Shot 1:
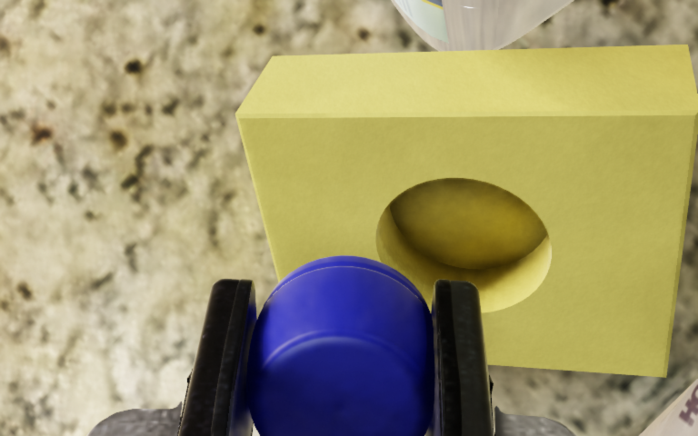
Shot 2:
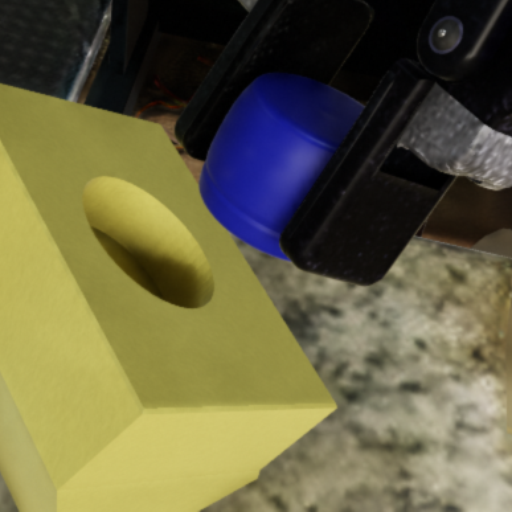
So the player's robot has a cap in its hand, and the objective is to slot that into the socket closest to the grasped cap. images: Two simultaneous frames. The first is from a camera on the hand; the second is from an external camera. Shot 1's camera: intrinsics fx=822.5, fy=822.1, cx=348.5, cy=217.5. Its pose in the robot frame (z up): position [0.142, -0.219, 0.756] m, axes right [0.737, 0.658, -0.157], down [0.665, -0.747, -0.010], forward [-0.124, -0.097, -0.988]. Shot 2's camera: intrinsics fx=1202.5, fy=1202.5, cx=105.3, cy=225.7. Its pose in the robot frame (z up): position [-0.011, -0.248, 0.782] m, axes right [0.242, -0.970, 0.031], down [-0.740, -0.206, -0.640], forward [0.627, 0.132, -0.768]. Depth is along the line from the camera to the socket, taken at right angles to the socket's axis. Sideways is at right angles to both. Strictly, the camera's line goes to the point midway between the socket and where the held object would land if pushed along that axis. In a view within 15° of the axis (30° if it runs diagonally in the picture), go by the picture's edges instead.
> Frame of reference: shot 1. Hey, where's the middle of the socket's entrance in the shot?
x=461, y=249
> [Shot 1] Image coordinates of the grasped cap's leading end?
x=347, y=326
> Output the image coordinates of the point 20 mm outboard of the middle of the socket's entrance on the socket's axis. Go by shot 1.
x=447, y=321
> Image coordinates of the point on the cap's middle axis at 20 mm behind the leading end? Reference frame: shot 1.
x=341, y=397
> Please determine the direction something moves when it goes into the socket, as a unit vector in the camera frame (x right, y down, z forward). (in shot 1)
[0.23, -0.61, 0.76]
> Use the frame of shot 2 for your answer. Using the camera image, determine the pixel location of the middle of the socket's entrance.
x=149, y=240
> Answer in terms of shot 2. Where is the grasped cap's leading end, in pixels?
x=269, y=217
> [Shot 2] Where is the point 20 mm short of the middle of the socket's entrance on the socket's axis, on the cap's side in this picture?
x=214, y=175
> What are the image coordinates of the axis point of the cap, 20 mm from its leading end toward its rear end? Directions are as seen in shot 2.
x=318, y=127
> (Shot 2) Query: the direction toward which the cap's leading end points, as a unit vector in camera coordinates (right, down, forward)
[-0.36, 0.79, 0.50]
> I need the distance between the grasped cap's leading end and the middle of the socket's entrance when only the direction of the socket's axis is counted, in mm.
26 mm
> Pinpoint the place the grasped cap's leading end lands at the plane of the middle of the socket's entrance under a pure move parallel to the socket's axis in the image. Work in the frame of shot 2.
x=177, y=305
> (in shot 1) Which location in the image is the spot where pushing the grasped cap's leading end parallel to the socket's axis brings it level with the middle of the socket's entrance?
x=377, y=233
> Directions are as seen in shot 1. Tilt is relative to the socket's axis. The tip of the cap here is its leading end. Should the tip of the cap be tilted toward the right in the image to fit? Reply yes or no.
yes
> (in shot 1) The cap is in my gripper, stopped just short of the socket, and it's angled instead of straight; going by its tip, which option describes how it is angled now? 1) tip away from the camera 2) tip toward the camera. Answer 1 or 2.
1
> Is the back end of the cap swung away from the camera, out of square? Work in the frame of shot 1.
No
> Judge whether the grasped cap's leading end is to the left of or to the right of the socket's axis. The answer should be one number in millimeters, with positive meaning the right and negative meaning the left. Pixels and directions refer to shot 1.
-17
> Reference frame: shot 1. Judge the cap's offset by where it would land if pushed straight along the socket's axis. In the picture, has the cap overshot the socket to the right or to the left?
It has overshot to the left.
